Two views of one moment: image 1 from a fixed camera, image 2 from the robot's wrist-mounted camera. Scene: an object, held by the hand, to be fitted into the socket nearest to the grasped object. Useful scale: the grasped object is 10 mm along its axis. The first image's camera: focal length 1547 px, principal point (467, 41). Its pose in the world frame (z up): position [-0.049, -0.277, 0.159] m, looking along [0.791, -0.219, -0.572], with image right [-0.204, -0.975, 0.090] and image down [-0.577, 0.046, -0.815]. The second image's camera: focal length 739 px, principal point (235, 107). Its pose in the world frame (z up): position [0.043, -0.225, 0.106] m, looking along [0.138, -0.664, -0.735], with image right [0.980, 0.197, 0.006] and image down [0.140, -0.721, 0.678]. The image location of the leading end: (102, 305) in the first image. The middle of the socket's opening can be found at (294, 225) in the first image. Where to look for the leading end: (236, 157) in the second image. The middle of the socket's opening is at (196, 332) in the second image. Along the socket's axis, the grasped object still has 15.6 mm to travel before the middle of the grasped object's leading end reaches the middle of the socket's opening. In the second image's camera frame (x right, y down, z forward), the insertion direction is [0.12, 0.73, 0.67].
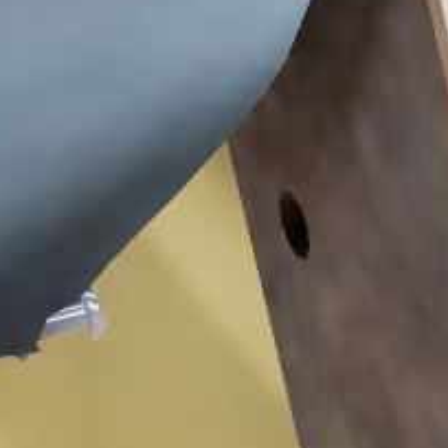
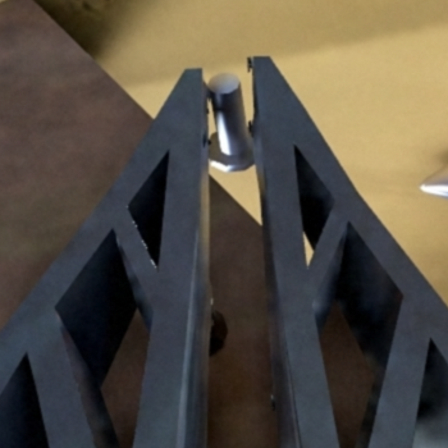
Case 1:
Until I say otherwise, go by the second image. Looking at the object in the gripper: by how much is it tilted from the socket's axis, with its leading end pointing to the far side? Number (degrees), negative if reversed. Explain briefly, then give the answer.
If it were straight, the object would be seen about 44° from end-on
It's seen about 43° from end-on
Its rear end leans 44 - 43 = 1° to the near side, so its leading end points to the far side
So: 1
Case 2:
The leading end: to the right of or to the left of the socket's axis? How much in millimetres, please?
7.6 mm right
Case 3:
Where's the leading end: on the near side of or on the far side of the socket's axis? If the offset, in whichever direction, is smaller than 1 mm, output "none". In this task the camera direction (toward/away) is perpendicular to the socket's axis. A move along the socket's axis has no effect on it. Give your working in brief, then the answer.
The second image: leading end at (236, 157), socket at (196, 332)
The first image: leading end at (102, 305), socket at (294, 225)
Let g be the gap along the axis, d the offset away from the second image's camera, and s the offset to the right in the second image
s ≈ 7.6 mm
In the second image it looks 13.7 mm out along the axis: 0.53 g + 0.85 d - 0.08 s = 13.7
In the first image it looks 18.1 mm out along the axis: 0.94 g + 0.18 d + 0.28 s = 18.1
Solving: g = 15.6 mm, d = 7.1 mm
So: far side
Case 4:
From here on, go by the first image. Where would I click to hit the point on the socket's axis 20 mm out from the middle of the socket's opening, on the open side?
(70, 293)
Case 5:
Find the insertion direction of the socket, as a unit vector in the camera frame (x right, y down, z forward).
[0.86, -0.23, 0.46]
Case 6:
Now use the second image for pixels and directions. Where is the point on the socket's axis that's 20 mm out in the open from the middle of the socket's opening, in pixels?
(157, 204)
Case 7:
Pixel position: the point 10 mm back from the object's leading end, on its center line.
(223, 77)
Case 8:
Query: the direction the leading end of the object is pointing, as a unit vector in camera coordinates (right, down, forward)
[0.11, 0.72, 0.68]
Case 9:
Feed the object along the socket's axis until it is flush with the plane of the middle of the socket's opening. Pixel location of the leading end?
(254, 256)
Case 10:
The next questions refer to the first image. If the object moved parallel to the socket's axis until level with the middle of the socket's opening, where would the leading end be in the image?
(264, 254)
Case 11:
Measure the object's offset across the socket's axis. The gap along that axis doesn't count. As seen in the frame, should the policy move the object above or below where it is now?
Above
